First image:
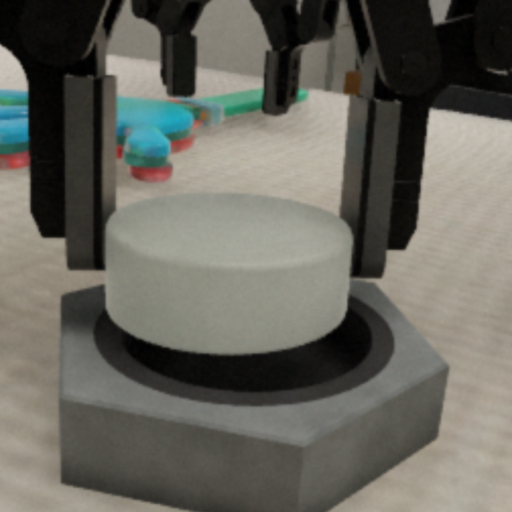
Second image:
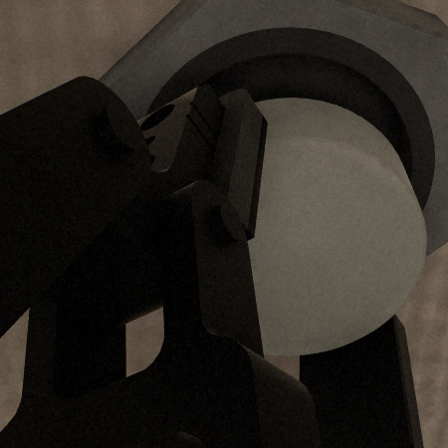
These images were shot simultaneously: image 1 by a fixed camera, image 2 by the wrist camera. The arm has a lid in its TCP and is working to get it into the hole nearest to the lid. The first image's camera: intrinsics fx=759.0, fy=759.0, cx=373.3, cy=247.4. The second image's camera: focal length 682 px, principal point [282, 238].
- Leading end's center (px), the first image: [229, 303]
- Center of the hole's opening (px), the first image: [249, 327]
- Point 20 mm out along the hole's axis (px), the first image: [255, 240]
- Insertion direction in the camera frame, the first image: [-0.12, 0.94, 0.33]
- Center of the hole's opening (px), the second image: [286, 178]
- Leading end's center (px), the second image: [288, 209]
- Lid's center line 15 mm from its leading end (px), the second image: [293, 251]
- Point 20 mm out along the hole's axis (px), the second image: [293, 228]
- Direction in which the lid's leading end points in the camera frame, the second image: [-0.05, -0.57, 0.82]
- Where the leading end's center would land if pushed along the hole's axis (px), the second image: [287, 198]
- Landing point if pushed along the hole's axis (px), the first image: [228, 321]
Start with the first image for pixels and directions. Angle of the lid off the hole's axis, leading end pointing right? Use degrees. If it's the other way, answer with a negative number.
1
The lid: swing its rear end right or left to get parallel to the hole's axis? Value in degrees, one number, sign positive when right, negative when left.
1
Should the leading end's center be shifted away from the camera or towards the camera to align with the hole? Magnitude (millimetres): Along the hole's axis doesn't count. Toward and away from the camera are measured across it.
Towards, 2.2 mm
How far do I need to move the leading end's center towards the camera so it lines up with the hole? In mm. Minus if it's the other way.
2.2
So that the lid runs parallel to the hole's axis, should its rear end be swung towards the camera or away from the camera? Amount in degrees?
Towards, 1°
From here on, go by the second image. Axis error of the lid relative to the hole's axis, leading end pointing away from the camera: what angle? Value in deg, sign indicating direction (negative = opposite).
-1
